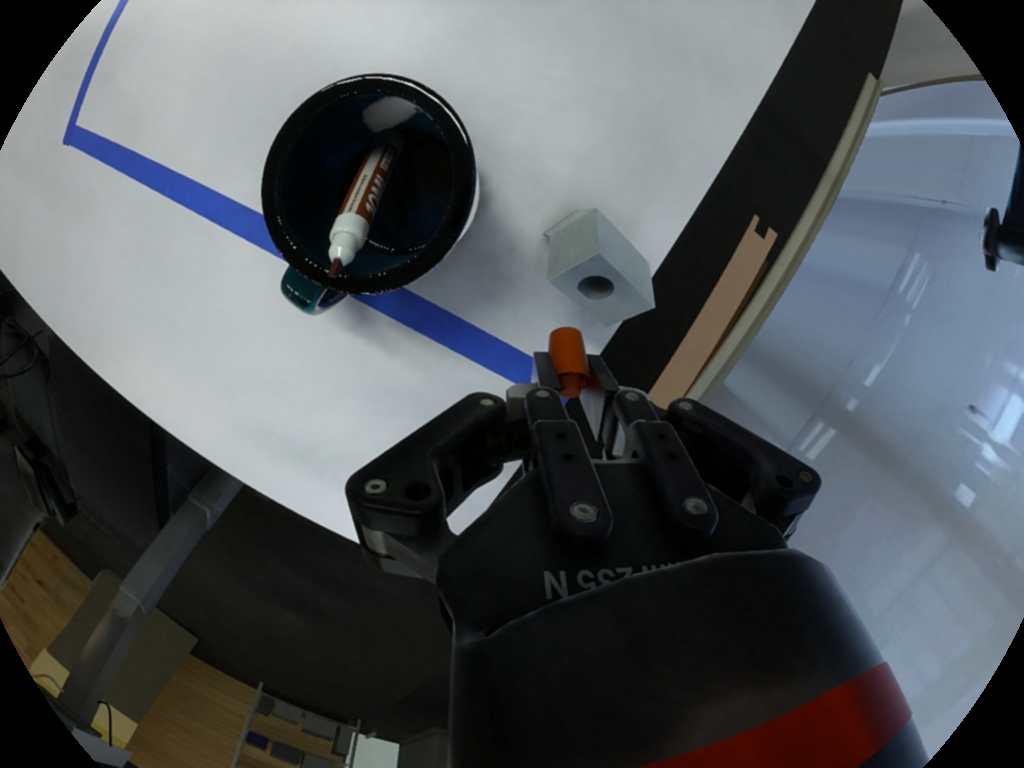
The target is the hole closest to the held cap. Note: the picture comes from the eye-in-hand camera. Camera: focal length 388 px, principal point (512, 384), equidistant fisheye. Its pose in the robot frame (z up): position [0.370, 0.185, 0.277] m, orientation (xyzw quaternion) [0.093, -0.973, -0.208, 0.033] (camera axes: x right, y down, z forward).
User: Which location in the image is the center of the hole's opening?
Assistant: (595, 288)
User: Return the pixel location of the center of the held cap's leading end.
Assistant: (565, 336)
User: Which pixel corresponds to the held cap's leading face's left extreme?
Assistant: (548, 337)
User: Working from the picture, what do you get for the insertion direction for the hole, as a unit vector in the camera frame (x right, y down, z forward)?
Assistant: [0.11, -0.89, 0.44]
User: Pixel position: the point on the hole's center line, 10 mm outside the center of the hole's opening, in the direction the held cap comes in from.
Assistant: (596, 303)
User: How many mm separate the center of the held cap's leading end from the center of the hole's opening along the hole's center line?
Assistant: 33.2 mm
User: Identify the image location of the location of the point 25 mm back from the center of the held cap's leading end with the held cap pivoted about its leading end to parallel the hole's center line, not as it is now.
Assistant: (562, 386)
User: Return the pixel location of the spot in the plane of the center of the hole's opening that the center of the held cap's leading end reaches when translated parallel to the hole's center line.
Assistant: (567, 280)
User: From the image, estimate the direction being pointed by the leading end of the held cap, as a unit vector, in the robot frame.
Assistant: [0.11, -0.62, -0.77]
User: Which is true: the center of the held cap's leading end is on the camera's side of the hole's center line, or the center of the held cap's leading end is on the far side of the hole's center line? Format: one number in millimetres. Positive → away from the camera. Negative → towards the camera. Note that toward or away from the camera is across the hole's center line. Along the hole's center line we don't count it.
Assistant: -5.5
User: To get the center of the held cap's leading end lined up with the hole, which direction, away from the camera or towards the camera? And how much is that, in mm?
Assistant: Away, 5.5 mm
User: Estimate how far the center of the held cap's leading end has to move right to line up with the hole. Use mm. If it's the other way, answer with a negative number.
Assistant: 14.1
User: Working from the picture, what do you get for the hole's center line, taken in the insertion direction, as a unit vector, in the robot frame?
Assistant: [0.00, -0.65, -0.76]
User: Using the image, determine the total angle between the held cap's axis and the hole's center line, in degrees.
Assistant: 6°
